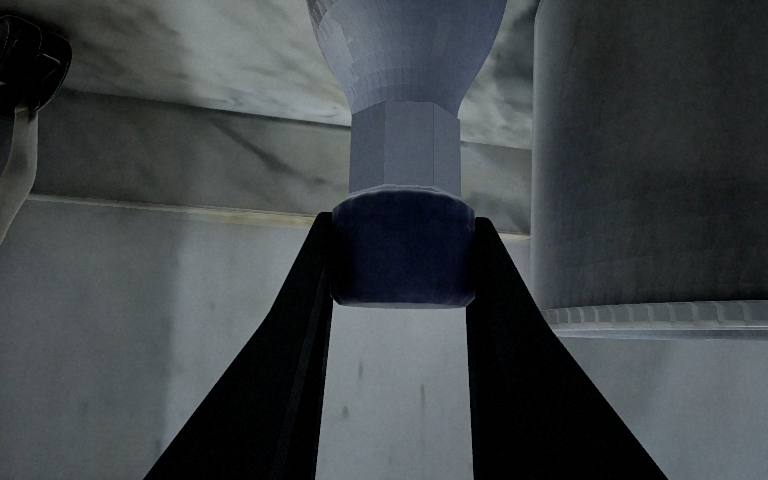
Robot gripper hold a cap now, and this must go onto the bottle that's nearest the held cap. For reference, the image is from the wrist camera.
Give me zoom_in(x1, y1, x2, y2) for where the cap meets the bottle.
zoom_in(350, 150, 550, 350)
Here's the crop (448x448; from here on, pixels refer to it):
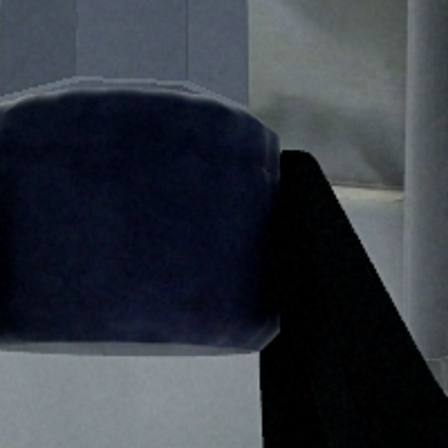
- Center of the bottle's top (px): (118, 117)
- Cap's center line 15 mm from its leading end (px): (117, 264)
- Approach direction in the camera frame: [0.03, -0.98, 0.21]
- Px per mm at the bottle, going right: 8.8
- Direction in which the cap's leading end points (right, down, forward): [0.02, -0.98, 0.19]
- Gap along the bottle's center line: 2.5 mm
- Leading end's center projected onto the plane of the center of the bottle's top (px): (119, 106)
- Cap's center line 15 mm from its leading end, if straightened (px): (116, 264)
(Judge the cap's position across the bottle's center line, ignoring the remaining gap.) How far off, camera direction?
4.3 mm too close to the camera.
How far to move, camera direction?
4.3 mm away from the camera.
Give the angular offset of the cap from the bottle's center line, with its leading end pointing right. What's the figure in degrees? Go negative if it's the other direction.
-0.3
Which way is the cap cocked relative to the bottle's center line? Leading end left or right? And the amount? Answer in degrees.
0.3° left
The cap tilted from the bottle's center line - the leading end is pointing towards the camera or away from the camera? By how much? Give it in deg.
1.3° towards
